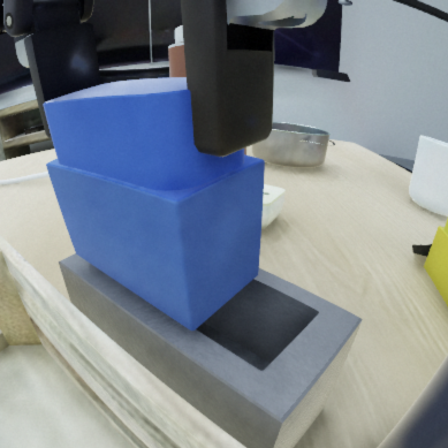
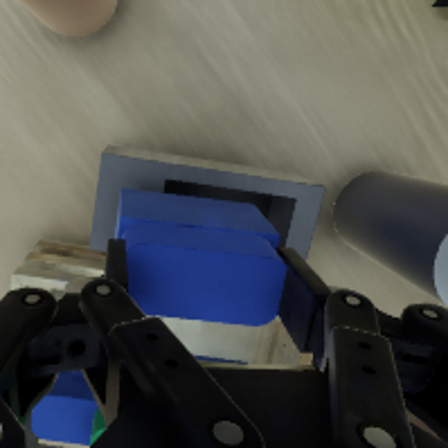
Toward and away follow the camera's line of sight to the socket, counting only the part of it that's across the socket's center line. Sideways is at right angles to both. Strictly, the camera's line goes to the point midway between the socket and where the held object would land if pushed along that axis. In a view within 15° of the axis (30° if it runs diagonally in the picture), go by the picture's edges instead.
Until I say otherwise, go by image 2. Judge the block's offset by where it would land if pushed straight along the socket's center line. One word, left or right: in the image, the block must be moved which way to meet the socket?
right

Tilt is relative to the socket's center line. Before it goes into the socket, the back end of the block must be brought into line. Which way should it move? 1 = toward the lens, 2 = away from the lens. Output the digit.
1

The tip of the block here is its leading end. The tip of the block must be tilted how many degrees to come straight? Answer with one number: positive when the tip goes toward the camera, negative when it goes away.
-7°
